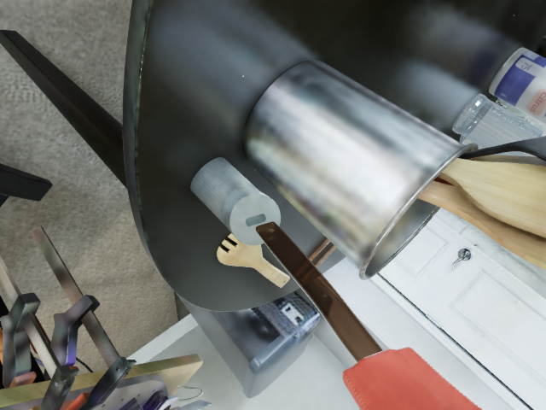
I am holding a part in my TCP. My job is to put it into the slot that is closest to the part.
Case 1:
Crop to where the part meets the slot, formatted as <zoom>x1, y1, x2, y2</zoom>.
<zoom>230, 190, 330, 290</zoom>
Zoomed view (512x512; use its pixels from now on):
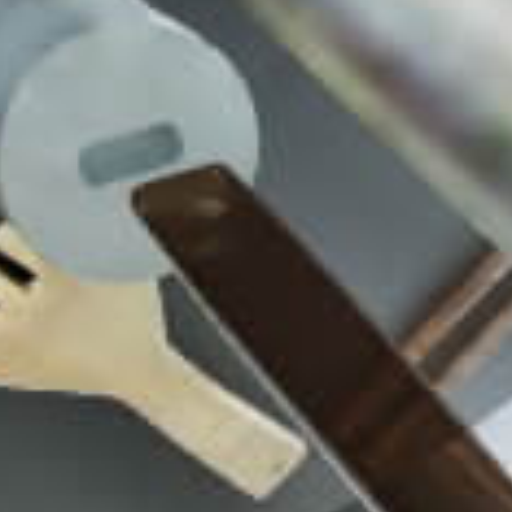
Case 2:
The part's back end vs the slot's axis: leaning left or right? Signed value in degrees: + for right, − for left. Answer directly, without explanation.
-2
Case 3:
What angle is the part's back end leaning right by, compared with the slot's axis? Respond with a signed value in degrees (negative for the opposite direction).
-2
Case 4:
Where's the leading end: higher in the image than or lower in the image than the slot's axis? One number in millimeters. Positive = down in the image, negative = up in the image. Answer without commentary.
2.5
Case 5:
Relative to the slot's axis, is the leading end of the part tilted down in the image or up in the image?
up
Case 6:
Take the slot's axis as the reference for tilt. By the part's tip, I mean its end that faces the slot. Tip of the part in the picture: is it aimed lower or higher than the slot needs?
higher
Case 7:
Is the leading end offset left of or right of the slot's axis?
right
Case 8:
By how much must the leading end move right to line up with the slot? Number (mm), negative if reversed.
-4.0
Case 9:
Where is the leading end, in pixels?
[177, 187]
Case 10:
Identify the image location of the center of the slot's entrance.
[130, 154]
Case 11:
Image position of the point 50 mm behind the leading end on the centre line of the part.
[278, 302]
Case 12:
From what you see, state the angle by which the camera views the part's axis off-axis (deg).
23 degrees
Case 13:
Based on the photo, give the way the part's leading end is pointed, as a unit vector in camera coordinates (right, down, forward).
[-0.27, -0.25, 0.93]
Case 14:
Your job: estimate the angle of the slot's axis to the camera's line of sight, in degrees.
21 degrees
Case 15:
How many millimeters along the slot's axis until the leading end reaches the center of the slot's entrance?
11.6 mm
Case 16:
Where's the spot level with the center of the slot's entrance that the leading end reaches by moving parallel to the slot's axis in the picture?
[155, 168]
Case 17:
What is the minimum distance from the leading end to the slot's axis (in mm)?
4.7 mm
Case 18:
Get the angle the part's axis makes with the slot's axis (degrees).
3 degrees
